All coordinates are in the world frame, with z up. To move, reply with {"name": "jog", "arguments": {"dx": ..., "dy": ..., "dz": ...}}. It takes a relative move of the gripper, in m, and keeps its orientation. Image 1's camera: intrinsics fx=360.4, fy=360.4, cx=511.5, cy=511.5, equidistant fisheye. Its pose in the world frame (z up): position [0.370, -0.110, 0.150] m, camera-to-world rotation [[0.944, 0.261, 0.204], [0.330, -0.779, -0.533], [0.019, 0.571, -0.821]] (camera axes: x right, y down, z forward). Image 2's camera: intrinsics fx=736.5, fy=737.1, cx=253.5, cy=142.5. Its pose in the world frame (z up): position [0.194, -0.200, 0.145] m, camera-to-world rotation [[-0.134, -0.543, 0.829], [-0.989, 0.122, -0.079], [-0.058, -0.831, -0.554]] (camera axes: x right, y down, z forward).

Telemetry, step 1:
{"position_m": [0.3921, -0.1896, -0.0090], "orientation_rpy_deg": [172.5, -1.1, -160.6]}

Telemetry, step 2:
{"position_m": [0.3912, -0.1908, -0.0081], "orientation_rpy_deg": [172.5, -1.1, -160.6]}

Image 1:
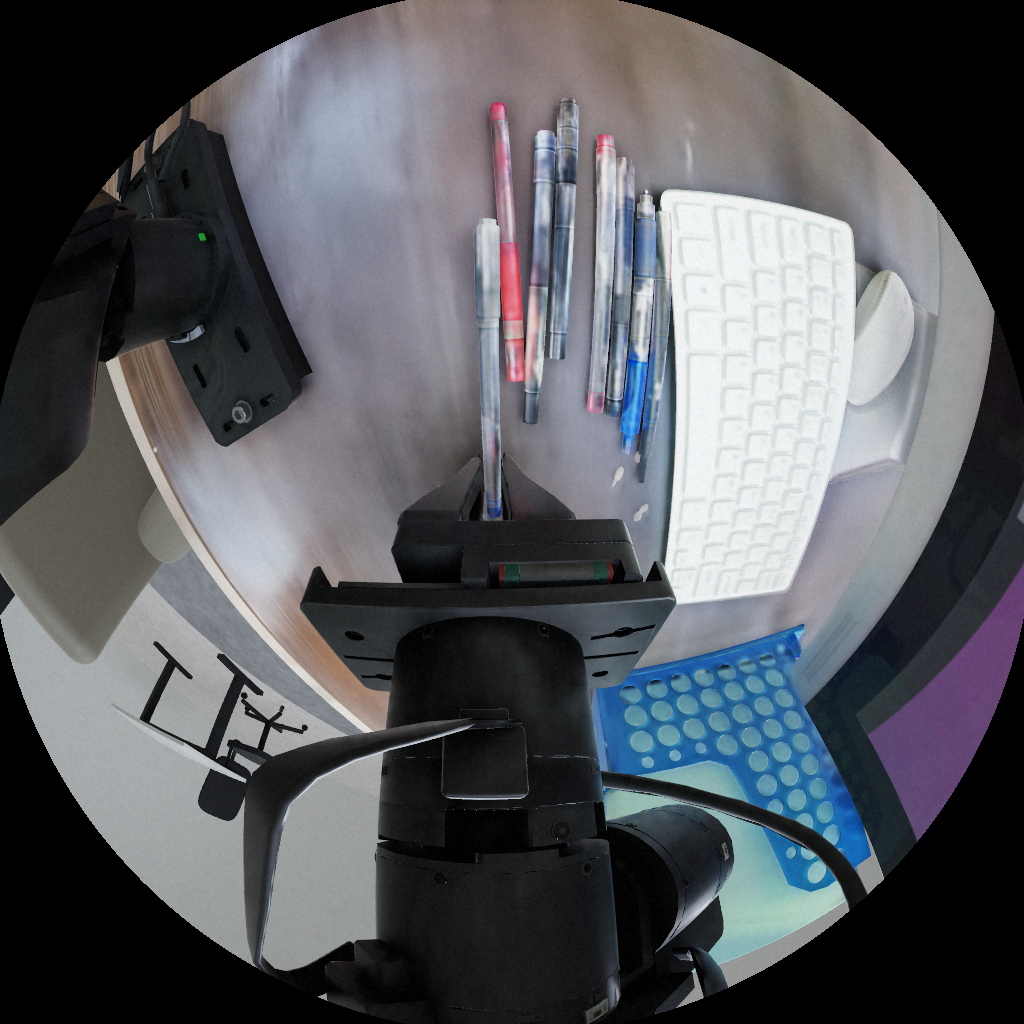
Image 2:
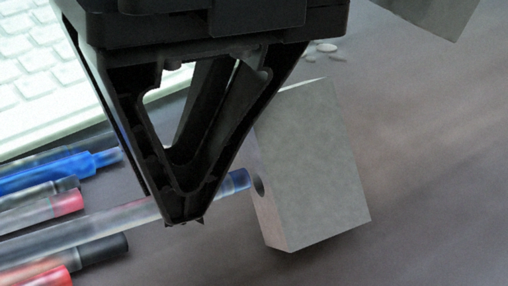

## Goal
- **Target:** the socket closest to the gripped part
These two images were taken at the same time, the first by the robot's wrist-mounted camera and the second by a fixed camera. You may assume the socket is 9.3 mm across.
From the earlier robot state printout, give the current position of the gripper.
[0.3912, -0.1908, -0.0081]

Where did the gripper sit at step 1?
[0.3921, -0.1896, -0.0090]

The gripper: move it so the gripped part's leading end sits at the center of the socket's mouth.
{"name": "jog", "arguments": {"dx": -0.0007, "dy": -0.0035, "dz": -0.0031}}
